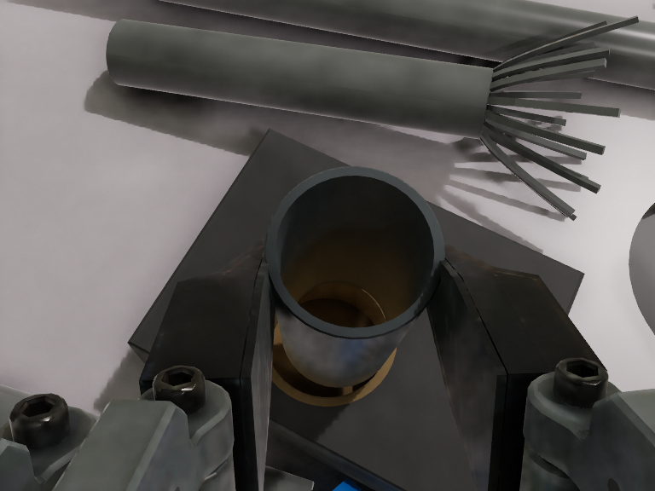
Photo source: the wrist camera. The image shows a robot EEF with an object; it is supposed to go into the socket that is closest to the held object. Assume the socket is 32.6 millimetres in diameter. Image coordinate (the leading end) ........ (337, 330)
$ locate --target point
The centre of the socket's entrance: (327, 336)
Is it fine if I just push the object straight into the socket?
No. Swing the object's top 7.1° away from the viewer, pivoting on its leading end. Move the object 2.7 mm to the left. Then push it straight in.
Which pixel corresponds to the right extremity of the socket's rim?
(388, 342)
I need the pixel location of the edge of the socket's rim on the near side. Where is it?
(320, 397)
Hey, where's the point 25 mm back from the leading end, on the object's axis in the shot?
(342, 310)
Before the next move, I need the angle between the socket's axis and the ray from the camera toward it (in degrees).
16.9°
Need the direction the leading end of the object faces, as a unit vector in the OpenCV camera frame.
[-0.02, 0.29, 0.96]
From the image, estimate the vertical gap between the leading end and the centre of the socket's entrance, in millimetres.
6.2 mm
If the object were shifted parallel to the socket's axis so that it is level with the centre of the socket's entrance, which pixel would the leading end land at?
(336, 337)
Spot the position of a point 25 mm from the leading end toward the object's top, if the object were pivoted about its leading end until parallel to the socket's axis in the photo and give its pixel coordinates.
(341, 297)
